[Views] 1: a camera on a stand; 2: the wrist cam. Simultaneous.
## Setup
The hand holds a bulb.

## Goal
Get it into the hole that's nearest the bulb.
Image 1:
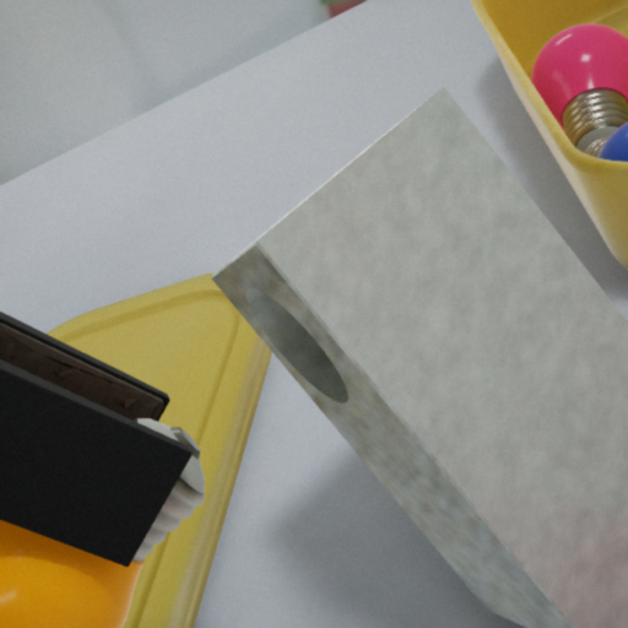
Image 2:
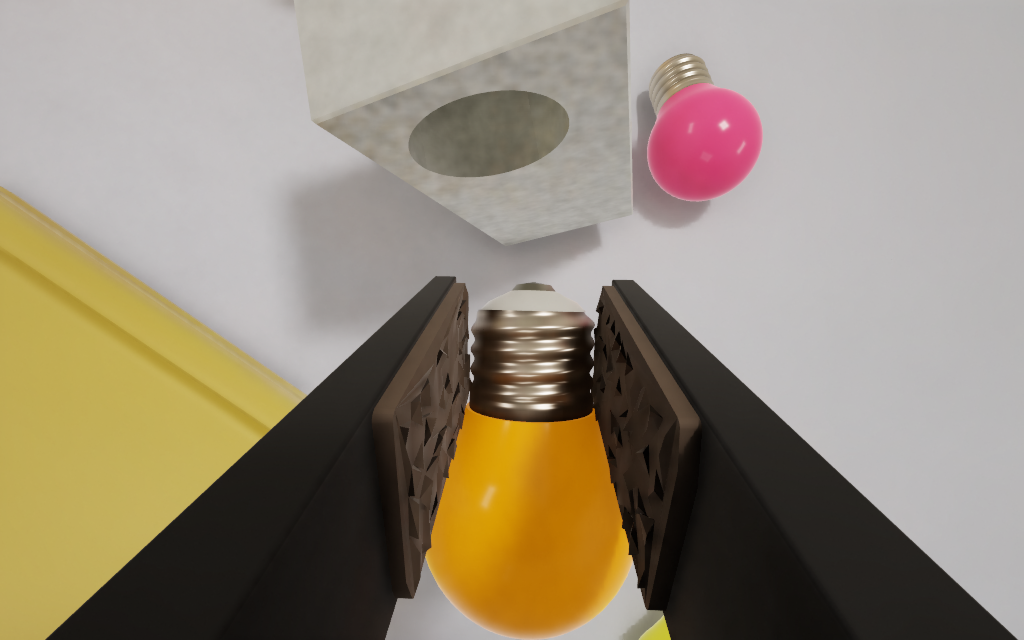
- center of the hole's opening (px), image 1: x=296, y=346
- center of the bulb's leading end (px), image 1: x=191, y=437
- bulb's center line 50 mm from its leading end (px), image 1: x=13, y=596
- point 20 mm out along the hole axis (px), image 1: x=229, y=404
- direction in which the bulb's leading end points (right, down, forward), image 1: [0.74, -0.67, 0.05]
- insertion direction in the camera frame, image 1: [0.73, -0.63, 0.26]
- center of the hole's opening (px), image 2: x=489, y=141
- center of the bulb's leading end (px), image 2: x=533, y=282
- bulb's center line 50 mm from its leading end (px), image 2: x=527, y=527
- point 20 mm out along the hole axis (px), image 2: x=506, y=233
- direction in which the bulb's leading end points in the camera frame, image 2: [0.02, -1.00, -0.02]
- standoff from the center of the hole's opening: 31 mm
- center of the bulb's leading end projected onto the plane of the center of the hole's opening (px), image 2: x=507, y=134
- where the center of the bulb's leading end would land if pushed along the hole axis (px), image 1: x=299, y=343

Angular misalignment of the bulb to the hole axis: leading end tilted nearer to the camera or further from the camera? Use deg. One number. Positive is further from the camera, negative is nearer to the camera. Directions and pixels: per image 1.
-13

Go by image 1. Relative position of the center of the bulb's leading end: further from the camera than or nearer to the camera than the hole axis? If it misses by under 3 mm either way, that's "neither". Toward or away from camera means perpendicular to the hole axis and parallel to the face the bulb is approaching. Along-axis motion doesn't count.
nearer

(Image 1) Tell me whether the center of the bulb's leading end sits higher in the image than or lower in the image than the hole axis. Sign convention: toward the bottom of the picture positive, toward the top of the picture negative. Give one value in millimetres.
0

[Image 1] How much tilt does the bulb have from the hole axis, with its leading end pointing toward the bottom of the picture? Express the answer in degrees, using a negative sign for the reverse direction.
-1

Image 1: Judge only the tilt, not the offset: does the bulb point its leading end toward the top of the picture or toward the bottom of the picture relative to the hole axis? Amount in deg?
up, 1°
